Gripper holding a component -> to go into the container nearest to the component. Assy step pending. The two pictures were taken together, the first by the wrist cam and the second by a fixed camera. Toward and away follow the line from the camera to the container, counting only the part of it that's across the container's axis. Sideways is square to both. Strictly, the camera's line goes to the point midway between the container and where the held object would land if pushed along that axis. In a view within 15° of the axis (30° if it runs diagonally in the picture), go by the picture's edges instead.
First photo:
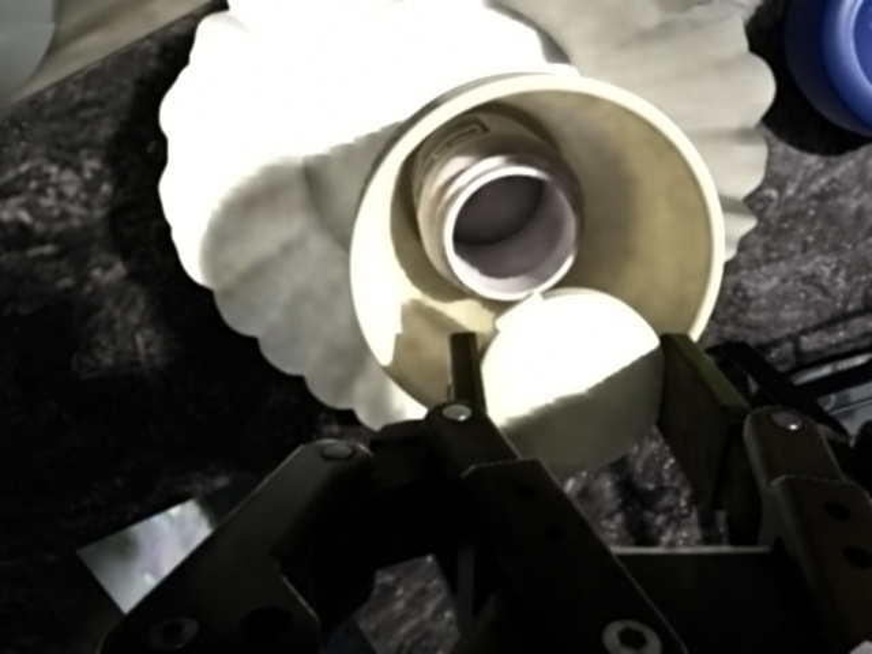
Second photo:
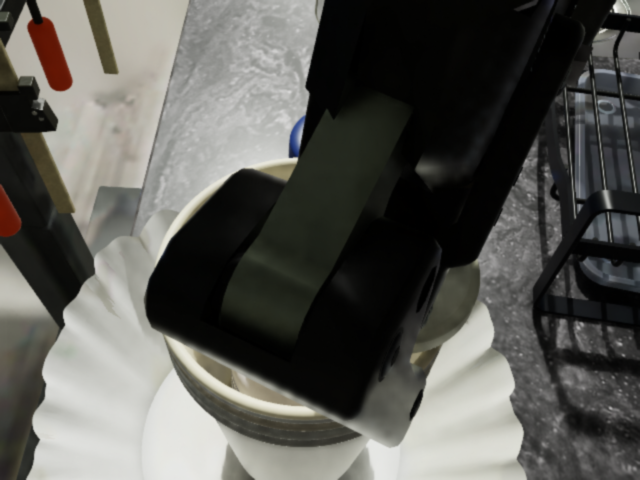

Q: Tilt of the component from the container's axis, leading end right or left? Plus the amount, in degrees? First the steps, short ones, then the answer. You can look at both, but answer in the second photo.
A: Leading end at (396, 282)
10 mm back along its center line: (399, 263)
If it were straight, that would be at (401, 263)
The difference has a component of 2.1 px left
At about 3.82 px/mm, that's 2.1 / 3.82 = 0.5 mm
Its back end leans asin(0.5 / 10) = 3° that way, so its leading end points right
So: right, 3°

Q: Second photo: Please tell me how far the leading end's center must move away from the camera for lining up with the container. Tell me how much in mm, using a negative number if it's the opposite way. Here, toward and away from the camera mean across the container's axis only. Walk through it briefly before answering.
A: The second photo: leading end at (396, 282), container at (306, 270)
The first photo: leading end at (565, 376), container at (539, 273)
Let g be the gap along the axis, d the offset away from the second photo's camera, and s the offset to the right in the second photo
s ≈ 25.3 mm
In the second photo it looks -2.2 mm out along the axis: 0.52 g + 0.85 d - 0.11 s = -2.2
In the first photo it looks -7.4 mm across the axis (right is positive): 0.97 d - 0.24 s = -7.4
Solving: g = 3.4 mm, d = -1.4 mm
So: +1.4
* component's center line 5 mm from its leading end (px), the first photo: (569, 385)
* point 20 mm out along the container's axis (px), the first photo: (557, 302)
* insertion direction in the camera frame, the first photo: [-0.05, -0.36, 0.93]
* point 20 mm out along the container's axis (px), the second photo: (308, 230)
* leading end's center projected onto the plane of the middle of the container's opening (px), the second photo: (394, 287)
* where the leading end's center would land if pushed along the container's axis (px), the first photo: (562, 370)

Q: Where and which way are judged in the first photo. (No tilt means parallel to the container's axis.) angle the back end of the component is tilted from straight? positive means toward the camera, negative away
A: +3°
